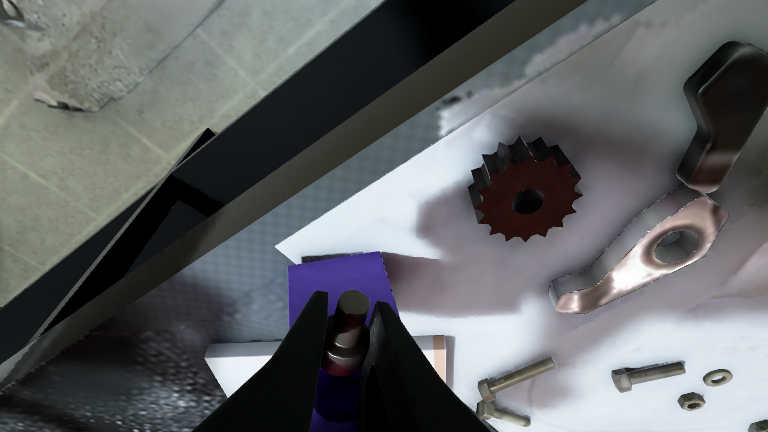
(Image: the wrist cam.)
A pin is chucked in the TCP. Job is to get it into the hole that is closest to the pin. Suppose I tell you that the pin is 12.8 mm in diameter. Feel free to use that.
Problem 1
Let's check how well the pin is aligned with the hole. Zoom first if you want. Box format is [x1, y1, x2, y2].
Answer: [230, 212, 450, 432]
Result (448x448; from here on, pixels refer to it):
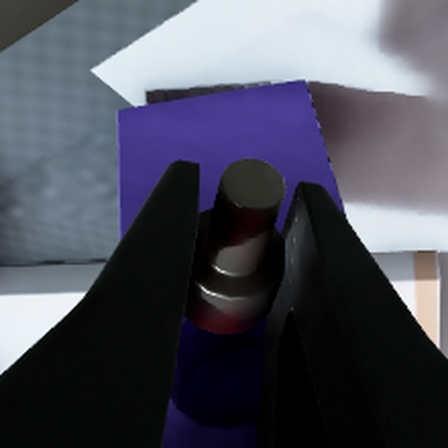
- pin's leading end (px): (222, 286)
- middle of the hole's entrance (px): (232, 359)
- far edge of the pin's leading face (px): (216, 241)
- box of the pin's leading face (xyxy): [169, 242, 275, 336]
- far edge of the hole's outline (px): (221, 301)
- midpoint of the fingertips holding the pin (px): (237, 210)
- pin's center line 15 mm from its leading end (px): (246, 209)
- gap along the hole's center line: 13 mm
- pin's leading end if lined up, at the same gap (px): (221, 299)
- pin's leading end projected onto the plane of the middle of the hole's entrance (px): (233, 346)
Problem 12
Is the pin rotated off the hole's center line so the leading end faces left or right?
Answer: left
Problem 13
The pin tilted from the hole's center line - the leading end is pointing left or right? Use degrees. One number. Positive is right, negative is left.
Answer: -15
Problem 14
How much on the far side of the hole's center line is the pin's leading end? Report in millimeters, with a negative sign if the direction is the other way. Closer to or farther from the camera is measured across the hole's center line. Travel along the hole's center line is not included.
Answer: 2
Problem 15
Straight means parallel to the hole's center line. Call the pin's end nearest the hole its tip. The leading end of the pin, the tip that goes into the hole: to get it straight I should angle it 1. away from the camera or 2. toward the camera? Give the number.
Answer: 2
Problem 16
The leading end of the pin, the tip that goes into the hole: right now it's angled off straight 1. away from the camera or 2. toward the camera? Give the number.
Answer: 1
